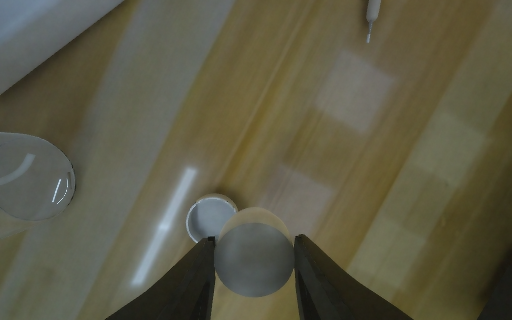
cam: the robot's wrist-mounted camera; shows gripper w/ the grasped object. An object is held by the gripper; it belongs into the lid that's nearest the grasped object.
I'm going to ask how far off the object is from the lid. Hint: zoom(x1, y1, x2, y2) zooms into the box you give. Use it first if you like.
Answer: zoom(150, 80, 390, 320)
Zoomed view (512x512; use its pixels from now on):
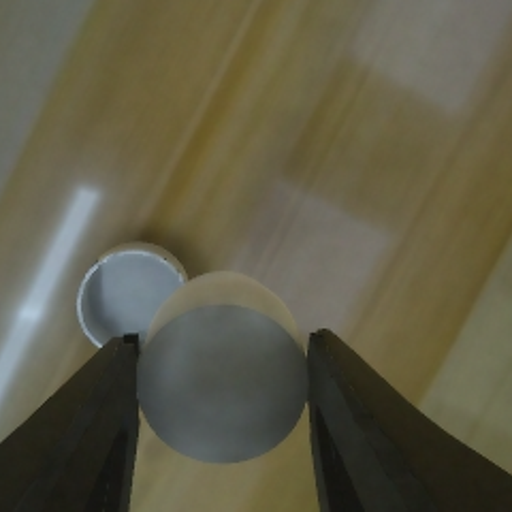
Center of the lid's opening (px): (133, 304)
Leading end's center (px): (223, 328)
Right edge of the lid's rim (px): (185, 308)
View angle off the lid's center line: 22 degrees
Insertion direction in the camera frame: [-0.08, -0.09, 0.99]
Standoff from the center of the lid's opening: 27.1 mm
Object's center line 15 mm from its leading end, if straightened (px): (228, 358)
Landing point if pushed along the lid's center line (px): (217, 289)
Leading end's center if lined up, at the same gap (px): (119, 348)
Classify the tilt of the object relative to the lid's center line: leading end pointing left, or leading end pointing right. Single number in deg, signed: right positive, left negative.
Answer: 4
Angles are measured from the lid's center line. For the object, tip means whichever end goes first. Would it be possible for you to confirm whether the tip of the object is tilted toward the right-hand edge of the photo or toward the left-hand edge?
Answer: It is tilted toward the right-hand edge.
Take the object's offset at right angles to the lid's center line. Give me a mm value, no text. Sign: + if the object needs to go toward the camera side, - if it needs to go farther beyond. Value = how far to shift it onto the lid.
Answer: -6.6
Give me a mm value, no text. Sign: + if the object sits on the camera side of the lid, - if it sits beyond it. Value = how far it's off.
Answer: 6.6
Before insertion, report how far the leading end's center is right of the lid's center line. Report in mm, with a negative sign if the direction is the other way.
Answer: 24.5
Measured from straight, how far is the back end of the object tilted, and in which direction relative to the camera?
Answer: 3°, away from the camera
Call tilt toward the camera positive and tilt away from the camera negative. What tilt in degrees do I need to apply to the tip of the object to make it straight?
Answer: -3°
